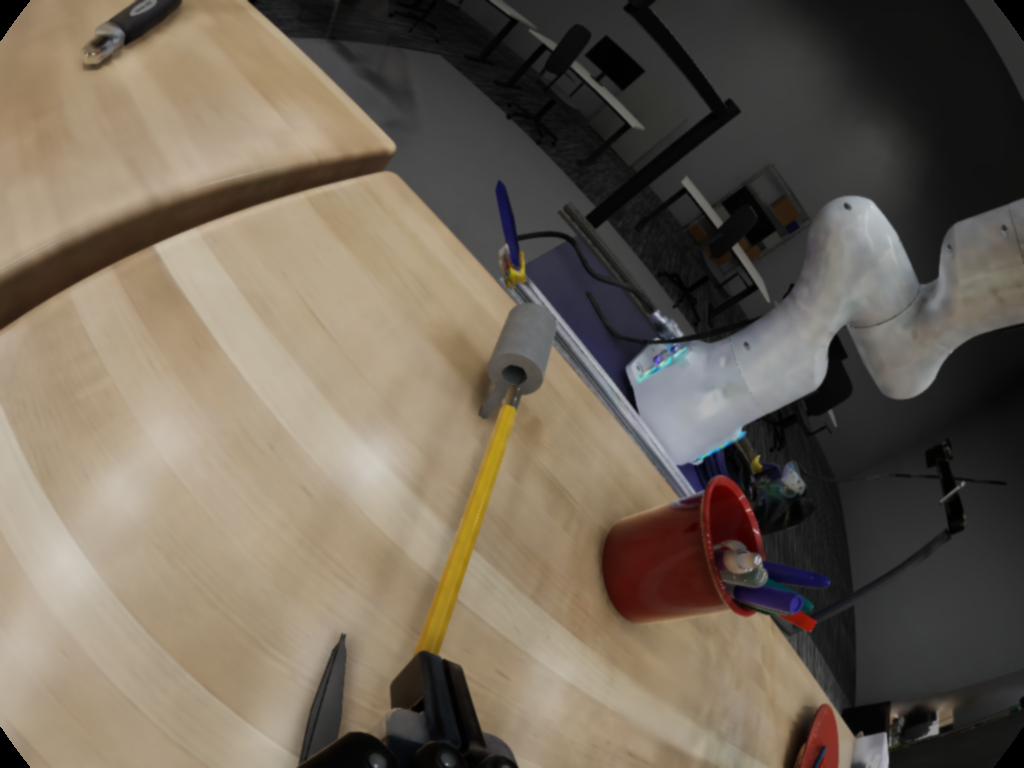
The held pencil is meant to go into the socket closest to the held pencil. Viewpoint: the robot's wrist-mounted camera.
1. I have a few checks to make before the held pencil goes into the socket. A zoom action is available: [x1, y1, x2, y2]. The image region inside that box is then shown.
[450, 350, 560, 460]
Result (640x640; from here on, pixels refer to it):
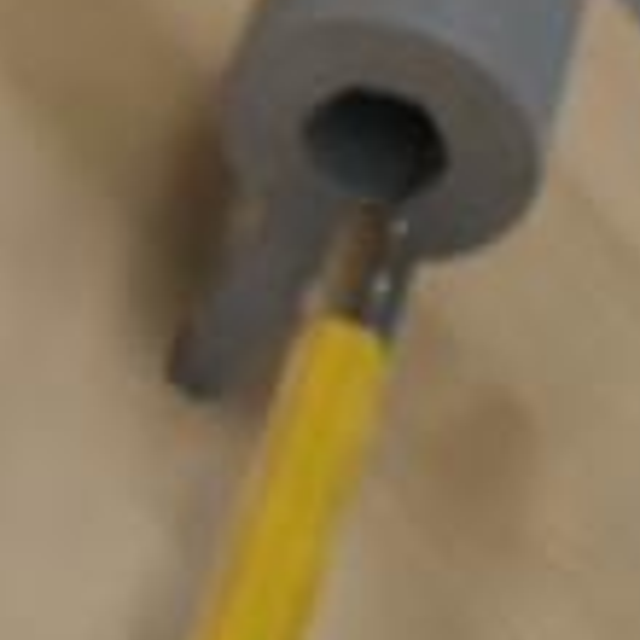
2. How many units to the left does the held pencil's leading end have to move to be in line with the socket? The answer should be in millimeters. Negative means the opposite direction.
2.8
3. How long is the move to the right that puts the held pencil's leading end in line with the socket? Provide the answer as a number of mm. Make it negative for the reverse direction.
-2.8
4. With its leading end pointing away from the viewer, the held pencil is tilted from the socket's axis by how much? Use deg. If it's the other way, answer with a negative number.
1
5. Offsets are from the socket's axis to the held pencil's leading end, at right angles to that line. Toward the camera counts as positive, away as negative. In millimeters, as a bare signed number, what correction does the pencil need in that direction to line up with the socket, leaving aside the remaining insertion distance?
-2.3
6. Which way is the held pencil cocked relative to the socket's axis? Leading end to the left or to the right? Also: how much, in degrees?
Right, 1°
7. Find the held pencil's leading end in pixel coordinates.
(384, 225)
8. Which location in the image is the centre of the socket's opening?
(376, 145)
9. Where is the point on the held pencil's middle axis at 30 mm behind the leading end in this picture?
(294, 494)
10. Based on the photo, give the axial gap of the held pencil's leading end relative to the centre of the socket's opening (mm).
11.0 mm
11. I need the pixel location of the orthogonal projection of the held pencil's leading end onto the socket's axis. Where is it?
(347, 233)
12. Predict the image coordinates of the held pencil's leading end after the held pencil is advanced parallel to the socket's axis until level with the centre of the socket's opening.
(412, 138)
